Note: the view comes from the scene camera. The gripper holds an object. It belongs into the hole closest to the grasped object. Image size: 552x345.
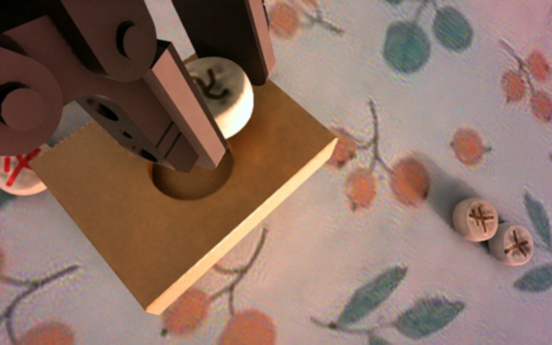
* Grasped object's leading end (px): (214, 110)
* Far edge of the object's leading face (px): (207, 82)
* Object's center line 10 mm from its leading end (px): (203, 87)
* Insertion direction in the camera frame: [-0.05, 0.41, 0.91]
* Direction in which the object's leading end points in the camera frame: [0.14, 0.48, 0.87]
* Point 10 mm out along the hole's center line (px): (185, 144)
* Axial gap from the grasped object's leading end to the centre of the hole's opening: 14.9 mm
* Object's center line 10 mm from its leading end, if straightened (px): (210, 89)
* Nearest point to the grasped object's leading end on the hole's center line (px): (182, 136)
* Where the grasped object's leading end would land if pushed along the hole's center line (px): (219, 136)
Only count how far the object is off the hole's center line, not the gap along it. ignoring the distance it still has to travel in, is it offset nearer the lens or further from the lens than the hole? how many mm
further from the lens, 6.0 mm
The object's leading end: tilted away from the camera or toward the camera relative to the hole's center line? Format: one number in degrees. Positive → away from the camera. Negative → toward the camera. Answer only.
-8
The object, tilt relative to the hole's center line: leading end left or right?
Right
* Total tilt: 12 degrees
